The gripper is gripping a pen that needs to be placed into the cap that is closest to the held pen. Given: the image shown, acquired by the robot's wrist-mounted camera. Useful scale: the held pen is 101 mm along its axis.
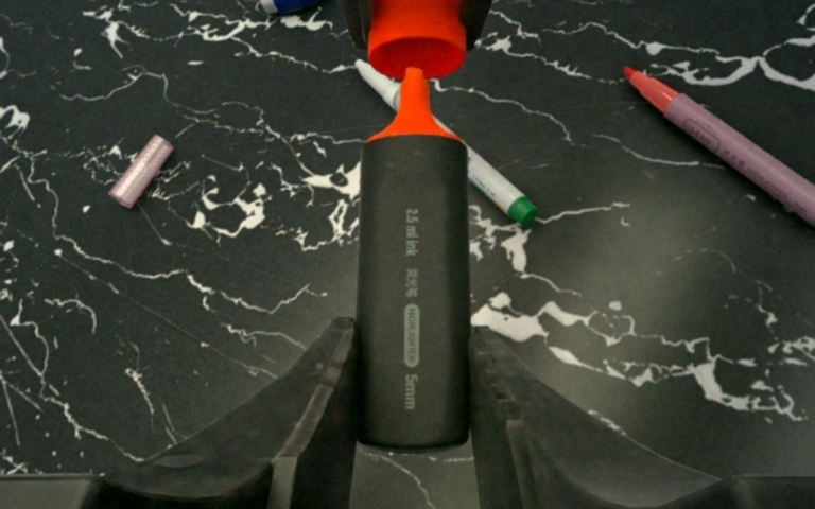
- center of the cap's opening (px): [416, 59]
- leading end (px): [414, 67]
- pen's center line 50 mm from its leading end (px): [413, 232]
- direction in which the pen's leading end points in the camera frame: [0.01, -0.92, 0.39]
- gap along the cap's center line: 2.8 mm
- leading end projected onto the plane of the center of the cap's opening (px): [414, 59]
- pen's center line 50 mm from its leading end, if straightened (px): [409, 224]

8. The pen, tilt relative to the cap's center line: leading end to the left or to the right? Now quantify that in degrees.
left, 1 deg

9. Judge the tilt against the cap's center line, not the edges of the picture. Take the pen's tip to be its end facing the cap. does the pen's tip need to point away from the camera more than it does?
yes
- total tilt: 5 deg
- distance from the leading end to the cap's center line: 0.6 mm
